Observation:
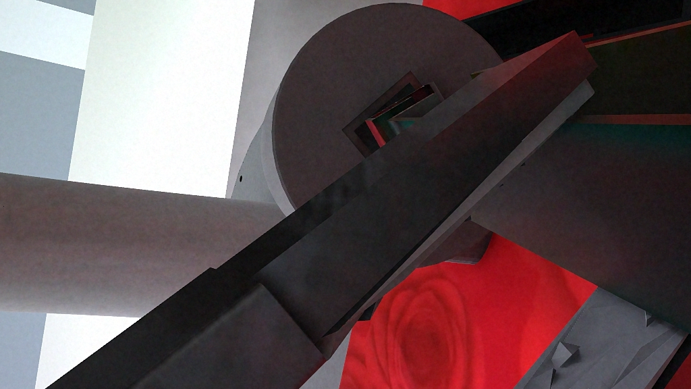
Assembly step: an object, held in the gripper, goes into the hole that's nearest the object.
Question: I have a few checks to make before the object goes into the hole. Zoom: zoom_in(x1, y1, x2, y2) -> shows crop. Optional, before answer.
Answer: zoom_in(330, 40, 550, 260)
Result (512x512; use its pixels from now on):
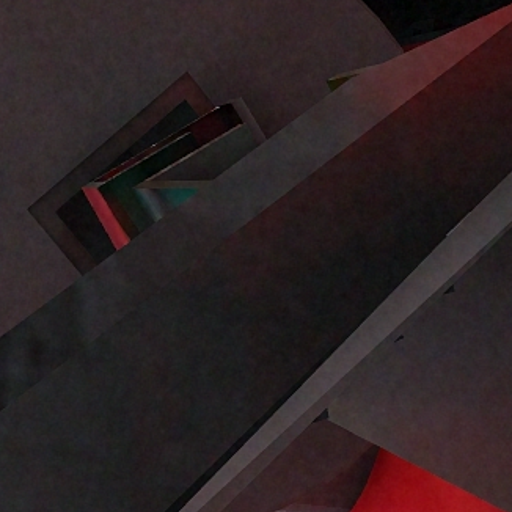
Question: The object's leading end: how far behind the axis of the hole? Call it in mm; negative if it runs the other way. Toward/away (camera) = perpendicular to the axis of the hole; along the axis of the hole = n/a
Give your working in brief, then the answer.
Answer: Leading end at (197, 218), hole at (176, 223)
Gap along the axis ≈ 4.4 mm
Pushed straight in, it lands at (187, 221)
Its miss has a component of 10.8 px away from the viewer
Scale that way ≈ 6.73 px/mm
Offset = 10.8 / 6.73 = 1.6 mm
Final answer: 1.6
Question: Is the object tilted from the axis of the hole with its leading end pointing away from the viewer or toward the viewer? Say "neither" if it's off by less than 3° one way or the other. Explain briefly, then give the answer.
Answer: Leading end at (197, 218)
50 mm back along its center line: (315, 231)
If it were straight, that would be at (358, 168)
The difference has a component of 56.2 px toward the viewer
At about 9.13 px/mm, that's 56.2 / 9.13 = 6.2 mm
Its tail end leans asin(6.2 / 50) = 7° that way, so its leading end points away from the viewer
Final answer: Away
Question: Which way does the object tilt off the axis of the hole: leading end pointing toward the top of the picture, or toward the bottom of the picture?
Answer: Up
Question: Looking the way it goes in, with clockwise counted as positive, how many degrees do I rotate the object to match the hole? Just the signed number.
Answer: -10
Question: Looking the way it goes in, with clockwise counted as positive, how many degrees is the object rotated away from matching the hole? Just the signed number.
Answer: +10
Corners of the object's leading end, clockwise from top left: (81, 187), (230, 99), (310, 249), (165, 335)
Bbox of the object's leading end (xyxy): [81, 99, 310, 335]
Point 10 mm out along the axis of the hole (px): (199, 216)
